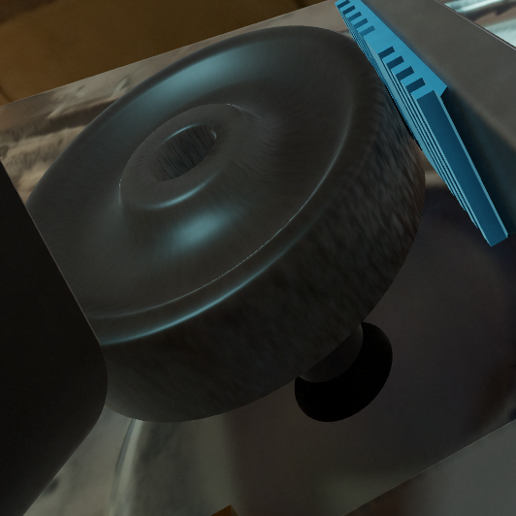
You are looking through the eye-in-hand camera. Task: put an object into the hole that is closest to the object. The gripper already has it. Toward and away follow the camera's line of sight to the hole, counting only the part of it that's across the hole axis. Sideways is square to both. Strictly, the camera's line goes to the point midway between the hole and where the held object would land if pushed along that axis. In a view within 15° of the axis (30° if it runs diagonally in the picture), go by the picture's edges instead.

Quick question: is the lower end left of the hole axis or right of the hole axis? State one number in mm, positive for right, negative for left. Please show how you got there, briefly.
Lower end at (328, 348), hole at (342, 369)
Gap along the axis ≈ 6.3 mm
Pushed straight in, it lands at (344, 367)
Its miss has a component of 2.5 px right
Scale that way ≈ 5.33 px/mm
Offset = 2.5 / 5.33 = 0.5 mm
So: 0.5
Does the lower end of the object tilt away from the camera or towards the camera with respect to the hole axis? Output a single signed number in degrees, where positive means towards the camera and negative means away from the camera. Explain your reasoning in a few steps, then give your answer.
If it were straight, the object would be seen about 46° from end-on
It's seen about 41° from end-on
Its back end leans 46 - 41 = 5° towards the camera, so its lower end points away from the camera
So: -5
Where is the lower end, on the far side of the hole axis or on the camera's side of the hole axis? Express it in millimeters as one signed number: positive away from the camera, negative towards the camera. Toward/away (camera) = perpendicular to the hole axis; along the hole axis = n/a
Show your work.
Lower end at (328, 348), hole at (342, 369)
Gap along the axis ≈ 6.3 mm
Pushed straight in, it lands at (344, 367)
Its miss has a component of 0.3 px away from the camera
Scale that way ≈ 3.84 px/mm
Offset = 0.3 / 3.84 = 0.1 mm
So: 0.1
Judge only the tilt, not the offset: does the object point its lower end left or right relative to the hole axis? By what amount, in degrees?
Left, 1°
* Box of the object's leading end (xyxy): [293, 313, 365, 385]
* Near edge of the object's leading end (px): (349, 373)
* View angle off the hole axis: 45°
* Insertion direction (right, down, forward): [0.47, 0.74, 0.48]
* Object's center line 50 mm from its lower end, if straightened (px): (178, 161)
